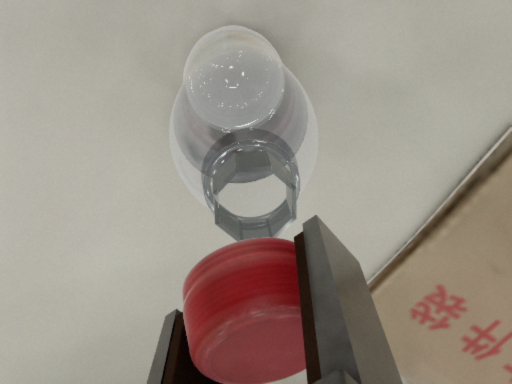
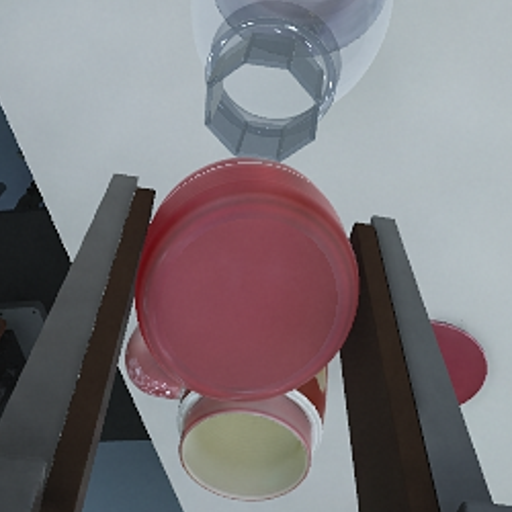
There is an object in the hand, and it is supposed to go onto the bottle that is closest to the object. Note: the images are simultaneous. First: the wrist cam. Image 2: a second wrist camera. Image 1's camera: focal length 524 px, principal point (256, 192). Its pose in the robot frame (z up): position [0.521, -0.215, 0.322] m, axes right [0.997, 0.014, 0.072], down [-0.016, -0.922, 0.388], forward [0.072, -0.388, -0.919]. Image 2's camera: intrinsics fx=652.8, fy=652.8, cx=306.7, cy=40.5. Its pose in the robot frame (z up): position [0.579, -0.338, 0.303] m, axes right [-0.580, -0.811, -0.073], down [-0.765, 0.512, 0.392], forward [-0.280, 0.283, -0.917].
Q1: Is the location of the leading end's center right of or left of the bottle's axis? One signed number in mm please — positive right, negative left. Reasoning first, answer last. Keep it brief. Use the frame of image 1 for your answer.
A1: Leading end at (251, 282), bottle at (255, 205)
Gap along the axis ≈ 41.3 mm
Pushed straight on, it lands at (242, 208)
Its miss has a component of 12.9 px left
Scale that way ≈ 3.3 px/mm
Offset = 12.9 / 3.3 = 3.9 mm
Answer: -3.9

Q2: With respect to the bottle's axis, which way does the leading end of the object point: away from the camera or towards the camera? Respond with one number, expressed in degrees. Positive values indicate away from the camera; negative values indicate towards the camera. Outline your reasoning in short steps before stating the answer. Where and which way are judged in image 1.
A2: If it were straight, the object would be seen about 33° from end-on
It's seen about 55° from end-on
Its tail end leans 55 - 33 = 22° away from the camera, so its leading end points towards the camera
Answer: -22

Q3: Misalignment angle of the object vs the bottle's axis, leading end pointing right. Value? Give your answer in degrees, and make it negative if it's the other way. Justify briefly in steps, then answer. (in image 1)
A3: Leading end at (251, 282)
10 mm back along its center line: (260, 319)
If it were straight, that would be at (254, 308)
The difference has a component of 4.2 px right
At about 4.66 px/mm, that's 4.2 / 4.66 = 0.9 mm
Its tail end leans asin(0.9 / 10) = 5° that way, so its leading end points left
Answer: -5
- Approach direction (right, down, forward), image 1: [-0.07, -0.39, 0.92]
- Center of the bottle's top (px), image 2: (261, 112)
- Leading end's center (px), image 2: (244, 251)
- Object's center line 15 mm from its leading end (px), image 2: (249, 293)
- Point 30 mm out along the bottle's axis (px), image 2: (238, 195)
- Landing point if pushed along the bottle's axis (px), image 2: (274, 123)
